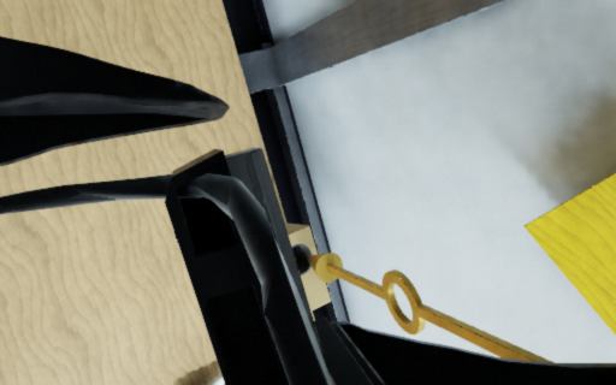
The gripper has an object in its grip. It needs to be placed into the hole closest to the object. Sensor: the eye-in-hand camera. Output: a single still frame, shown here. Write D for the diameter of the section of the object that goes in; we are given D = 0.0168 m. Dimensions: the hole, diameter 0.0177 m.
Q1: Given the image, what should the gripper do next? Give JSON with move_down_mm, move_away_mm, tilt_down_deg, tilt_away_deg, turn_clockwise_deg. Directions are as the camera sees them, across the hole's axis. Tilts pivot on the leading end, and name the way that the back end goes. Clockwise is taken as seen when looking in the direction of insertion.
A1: {"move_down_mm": 2.6, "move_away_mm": -4.5, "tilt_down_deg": -5, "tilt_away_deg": 8, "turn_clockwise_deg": 0}
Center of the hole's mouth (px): x=299, y=259
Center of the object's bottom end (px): x=307, y=257
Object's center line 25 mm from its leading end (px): x=323, y=264
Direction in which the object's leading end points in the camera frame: [-0.35, -0.05, 0.93]
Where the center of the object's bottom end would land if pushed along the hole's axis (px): x=306, y=257
